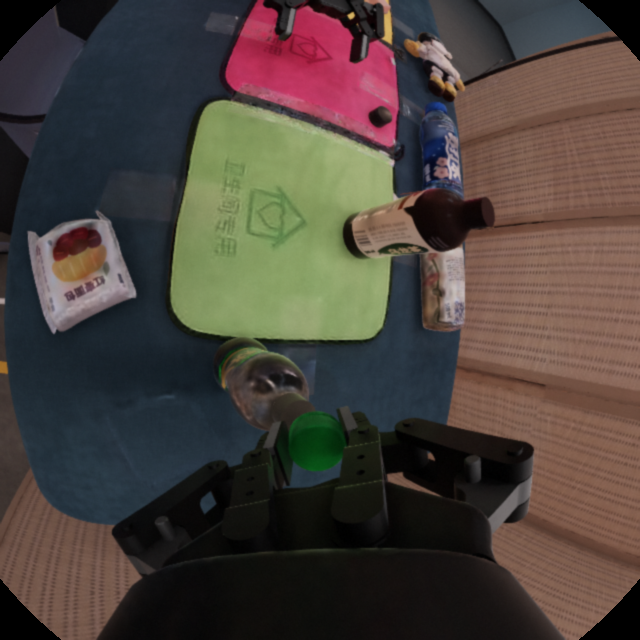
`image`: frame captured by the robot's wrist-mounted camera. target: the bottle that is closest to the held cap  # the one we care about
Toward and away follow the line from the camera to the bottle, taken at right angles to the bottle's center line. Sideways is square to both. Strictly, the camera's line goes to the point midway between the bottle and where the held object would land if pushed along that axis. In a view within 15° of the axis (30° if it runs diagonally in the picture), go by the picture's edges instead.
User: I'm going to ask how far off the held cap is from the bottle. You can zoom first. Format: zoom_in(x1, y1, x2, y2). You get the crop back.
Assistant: zoom_in(260, 370, 380, 490)
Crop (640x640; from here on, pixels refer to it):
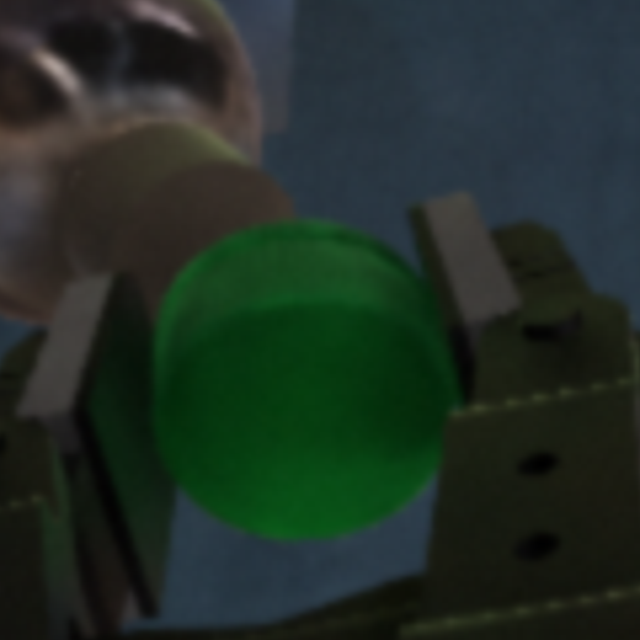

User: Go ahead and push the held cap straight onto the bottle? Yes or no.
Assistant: No. Tilt the held cap's back end 20 deg toward the top of the picture and 17 deg further from the camera, pivoting on its leading end. Then guide it straight on.
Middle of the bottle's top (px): [206, 259]
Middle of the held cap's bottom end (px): [297, 342]
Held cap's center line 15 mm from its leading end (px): [304, 416]
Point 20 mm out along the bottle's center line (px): [287, 329]
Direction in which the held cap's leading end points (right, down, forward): [-0.06, -0.12, 0.99]
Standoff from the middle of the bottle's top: 23.0 mm
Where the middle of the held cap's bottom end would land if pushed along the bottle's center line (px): [203, 260]
